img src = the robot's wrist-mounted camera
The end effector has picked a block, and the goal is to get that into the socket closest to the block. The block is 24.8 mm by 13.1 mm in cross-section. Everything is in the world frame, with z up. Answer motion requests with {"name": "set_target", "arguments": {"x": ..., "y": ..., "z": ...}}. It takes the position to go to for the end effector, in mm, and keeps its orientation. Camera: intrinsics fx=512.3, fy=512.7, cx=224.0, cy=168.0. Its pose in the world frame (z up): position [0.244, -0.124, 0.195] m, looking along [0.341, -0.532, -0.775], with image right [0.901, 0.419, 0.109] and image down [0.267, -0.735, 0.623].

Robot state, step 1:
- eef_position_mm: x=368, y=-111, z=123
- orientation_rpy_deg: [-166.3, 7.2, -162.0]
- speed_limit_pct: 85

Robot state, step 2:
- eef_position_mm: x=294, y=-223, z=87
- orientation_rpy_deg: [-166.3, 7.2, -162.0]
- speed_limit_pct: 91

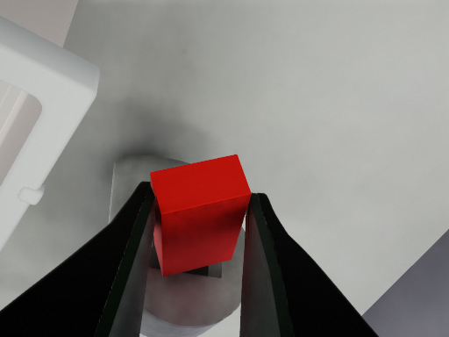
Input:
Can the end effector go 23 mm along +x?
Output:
{"name": "set_target", "arguments": {"x": 317, "y": -223, "z": 87}}

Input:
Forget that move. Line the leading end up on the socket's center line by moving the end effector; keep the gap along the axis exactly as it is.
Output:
{"name": "set_target", "arguments": {"x": 293, "y": -223, "z": 86}}
